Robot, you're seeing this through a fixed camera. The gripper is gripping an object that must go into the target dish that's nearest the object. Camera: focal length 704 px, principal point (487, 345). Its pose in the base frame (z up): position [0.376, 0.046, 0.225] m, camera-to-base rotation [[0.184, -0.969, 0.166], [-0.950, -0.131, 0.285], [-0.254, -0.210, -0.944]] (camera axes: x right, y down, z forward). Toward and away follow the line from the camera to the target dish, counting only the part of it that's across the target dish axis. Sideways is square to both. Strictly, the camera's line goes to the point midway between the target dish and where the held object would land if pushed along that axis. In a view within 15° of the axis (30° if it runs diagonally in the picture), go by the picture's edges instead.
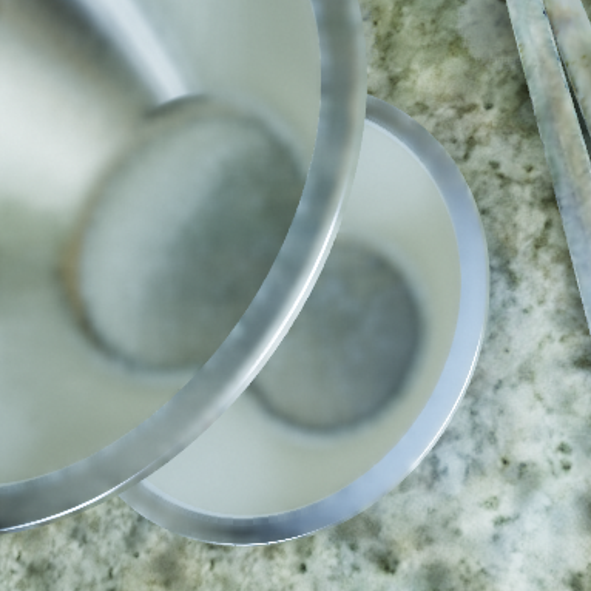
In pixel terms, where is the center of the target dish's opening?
(256, 298)

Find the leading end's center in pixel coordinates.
(193, 239)

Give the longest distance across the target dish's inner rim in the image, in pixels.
431 px

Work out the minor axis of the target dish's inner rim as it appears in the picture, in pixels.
362 px

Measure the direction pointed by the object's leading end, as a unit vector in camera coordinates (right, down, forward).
[0.28, 0.21, 0.94]

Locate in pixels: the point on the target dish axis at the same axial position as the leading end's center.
(184, 263)

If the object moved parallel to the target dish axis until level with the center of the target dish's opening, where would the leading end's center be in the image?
(263, 278)

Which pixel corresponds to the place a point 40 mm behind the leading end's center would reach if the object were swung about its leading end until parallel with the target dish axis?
(63, 169)

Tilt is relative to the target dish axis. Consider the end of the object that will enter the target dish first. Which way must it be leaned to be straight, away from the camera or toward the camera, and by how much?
Away from the camera, 2°

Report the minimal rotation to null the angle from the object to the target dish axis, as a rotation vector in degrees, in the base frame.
[2, 0, 0]

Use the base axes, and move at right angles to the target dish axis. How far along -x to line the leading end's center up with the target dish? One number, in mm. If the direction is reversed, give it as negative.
6.5

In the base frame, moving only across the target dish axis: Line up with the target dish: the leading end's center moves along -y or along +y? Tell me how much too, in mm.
+y, 0.6 mm

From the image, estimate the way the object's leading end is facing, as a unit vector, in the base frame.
[0.00, -0.03, -1.00]

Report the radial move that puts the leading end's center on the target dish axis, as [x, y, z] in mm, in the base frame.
[-6.5, 0.6, 0.0]

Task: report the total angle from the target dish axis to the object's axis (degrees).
2 deg
